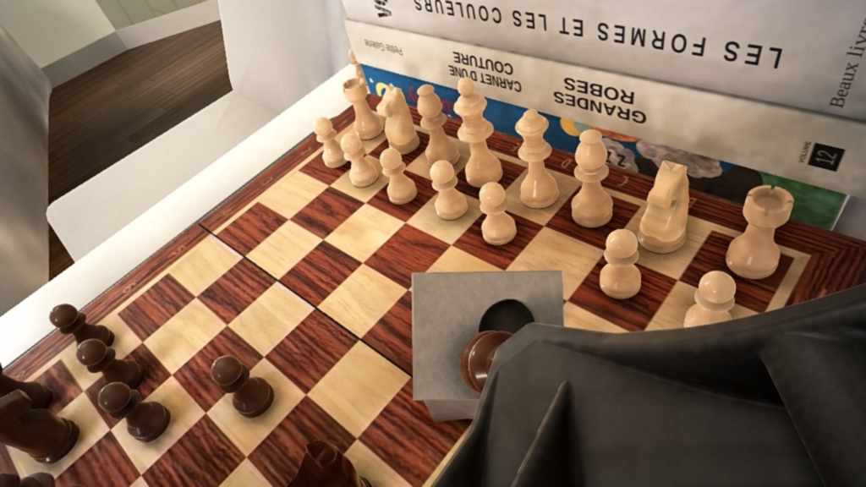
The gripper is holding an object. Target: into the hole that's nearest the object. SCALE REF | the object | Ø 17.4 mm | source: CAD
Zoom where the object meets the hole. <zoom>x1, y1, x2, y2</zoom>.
<zoom>390, 230, 630, 470</zoom>
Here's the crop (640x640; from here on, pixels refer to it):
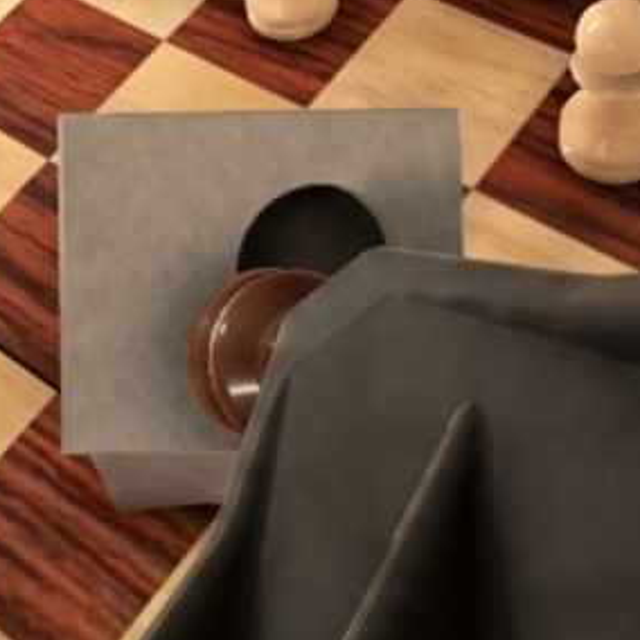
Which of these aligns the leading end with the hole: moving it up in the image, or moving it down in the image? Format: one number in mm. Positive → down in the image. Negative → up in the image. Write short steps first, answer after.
Leading end at (264, 354), hole at (325, 272)
Gap along the axis ≈ 6.3 mm
Pushed straight in, it lands at (259, 345)
Its miss has a component of 73.3 px down in the image
Scale that way ≈ 9.51 px/mm
Offset = 73.3 / 9.51 = 7.7 mm
Final answer: -7.7
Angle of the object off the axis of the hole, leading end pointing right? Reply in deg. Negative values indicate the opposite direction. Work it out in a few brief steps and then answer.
Leading end at (264, 354)
10 mm back along its center line: (310, 363)
If it were straight, that would be at (273, 369)
The difference has a component of 37.2 px right
At about 10.54 px/mm, that's 37.2 / 10.54 = 3.5 mm
Its tail end leans asin(3.5 / 10) = 20° that way, so its leading end points left
Final answer: -20
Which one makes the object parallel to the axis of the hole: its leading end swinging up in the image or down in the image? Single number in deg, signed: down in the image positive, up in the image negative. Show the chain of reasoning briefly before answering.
Leading end at (264, 354)
10 mm back along its center line: (310, 363)
If it were straight, that would be at (273, 369)
The difference has a component of 4.9 px up in the image
At about 10.68 px/mm, that's 4.9 / 10.68 = 0.5 mm
Its tail end leans asin(0.5 / 10) = 3° that way, so its leading end points down in the image
Final answer: -3
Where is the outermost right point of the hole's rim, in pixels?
(413, 272)
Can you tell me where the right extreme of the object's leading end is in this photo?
(340, 351)
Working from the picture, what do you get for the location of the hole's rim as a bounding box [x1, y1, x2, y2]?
[236, 183, 413, 362]
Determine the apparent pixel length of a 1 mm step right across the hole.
9.4
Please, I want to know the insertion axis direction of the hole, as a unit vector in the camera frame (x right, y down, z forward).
[0.02, 0.08, 1.00]
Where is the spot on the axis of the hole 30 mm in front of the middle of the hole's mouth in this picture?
(369, 302)
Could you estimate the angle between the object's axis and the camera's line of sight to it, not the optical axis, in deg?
26
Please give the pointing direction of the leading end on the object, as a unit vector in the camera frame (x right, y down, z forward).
[-0.33, 0.12, 0.93]
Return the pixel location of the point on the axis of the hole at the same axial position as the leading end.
(332, 277)
